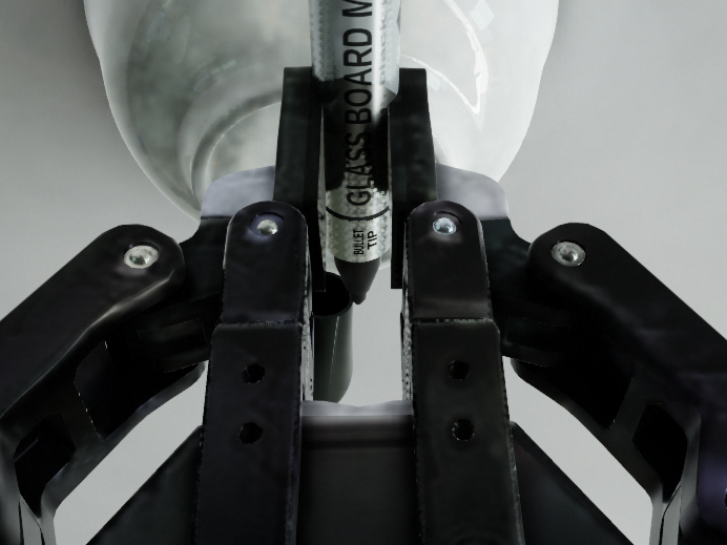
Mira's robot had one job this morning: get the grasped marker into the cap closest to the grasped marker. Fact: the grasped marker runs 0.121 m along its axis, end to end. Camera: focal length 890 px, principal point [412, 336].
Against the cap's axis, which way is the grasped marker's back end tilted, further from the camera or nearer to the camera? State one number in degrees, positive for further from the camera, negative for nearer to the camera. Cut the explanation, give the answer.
-2

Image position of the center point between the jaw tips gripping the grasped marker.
[355, 109]

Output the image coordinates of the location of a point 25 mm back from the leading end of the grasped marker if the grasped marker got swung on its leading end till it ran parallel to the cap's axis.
[369, 228]

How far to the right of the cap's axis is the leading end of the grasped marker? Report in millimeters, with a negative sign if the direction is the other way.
8.7

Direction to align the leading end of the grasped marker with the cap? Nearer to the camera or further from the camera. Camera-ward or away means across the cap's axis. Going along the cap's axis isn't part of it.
Further

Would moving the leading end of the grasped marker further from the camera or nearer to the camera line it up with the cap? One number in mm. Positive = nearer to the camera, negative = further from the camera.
-7.2

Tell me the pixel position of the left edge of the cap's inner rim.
[295, 290]

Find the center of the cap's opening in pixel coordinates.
[322, 294]

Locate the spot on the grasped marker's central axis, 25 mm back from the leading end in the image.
[357, 231]

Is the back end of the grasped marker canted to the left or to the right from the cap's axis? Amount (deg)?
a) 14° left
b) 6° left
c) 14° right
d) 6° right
b

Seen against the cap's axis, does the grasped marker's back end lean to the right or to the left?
Left

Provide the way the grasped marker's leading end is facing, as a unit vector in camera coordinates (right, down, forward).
[-0.04, 0.58, 0.81]

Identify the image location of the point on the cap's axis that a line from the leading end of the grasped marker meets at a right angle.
[324, 275]

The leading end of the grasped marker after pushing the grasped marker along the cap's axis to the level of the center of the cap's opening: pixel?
[355, 321]

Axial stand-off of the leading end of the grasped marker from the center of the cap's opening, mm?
7.0 mm

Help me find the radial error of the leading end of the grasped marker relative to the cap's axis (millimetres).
11.3
